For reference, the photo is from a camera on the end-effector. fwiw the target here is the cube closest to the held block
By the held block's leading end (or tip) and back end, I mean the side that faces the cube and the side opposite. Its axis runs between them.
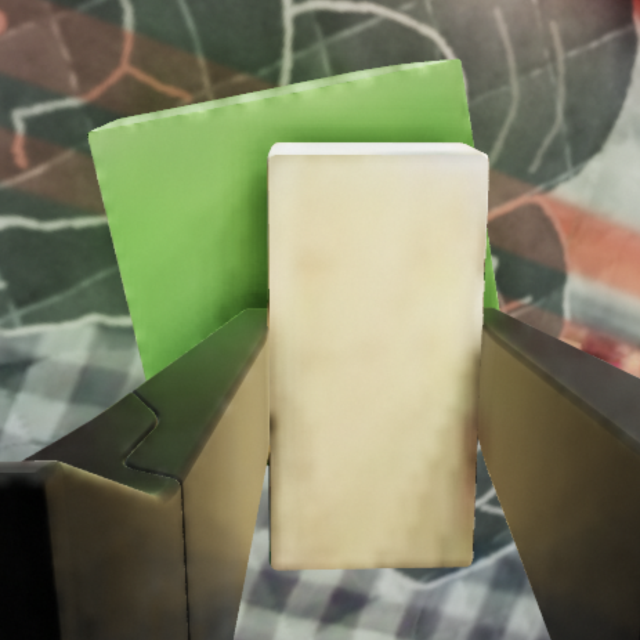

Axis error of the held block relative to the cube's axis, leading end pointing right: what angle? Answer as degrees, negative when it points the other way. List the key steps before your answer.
Leading end at (366, 334)
10 mm back along its center line: (372, 360)
If it were straight, that would be at (386, 357)
The difference has a component of 12.8 px left
At about 6.69 px/mm, that's 12.8 / 6.69 = 1.9 mm
Its back end leans asin(1.9 / 10) = 11° that way, so its leading end points right
=> 11
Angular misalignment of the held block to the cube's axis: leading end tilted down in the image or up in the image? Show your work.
Leading end at (366, 334)
10 mm back along its center line: (372, 360)
If it were straight, that would be at (386, 357)
The difference has a component of 2.4 px down in the image
At about 6.71 px/mm, that's 2.4 / 6.71 = 0.4 mm
Its back end leans asin(0.4 / 10) = 2° that way, so its leading end points up in the image
=> Up
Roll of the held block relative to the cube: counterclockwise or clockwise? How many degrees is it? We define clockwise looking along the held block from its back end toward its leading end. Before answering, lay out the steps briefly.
Across its leading end, its midline runs from (271, 335) to (460, 333)
Matched to the cube, that would run from (273, 352) to (459, 316)
So it's rolled about 11° clockwise
=> Clockwise, 11 degrees
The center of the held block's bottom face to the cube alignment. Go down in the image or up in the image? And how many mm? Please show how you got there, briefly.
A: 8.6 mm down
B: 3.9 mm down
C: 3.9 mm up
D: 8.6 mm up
Leading end at (366, 334), cube at (319, 274)
Gap along the axis ≈ 5.9 mm
Pushed straight on, it lands at (356, 322)
Its miss has a component of 50.9 px down in the image
Scale that way ≈ 5.94 px/mm
Offset = 50.9 / 5.94 = 8.6 mm
=> D
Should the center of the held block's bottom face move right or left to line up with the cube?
Left
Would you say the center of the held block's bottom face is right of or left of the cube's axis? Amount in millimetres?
Right, 6.3 mm
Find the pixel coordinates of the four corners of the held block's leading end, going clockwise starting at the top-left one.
(271, 141), (467, 142), (454, 510), (272, 513)
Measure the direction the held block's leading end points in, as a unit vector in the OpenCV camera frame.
[-0.03, -0.15, 0.99]
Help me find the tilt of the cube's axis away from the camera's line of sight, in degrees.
19 degrees
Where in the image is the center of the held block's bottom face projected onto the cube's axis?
(327, 283)
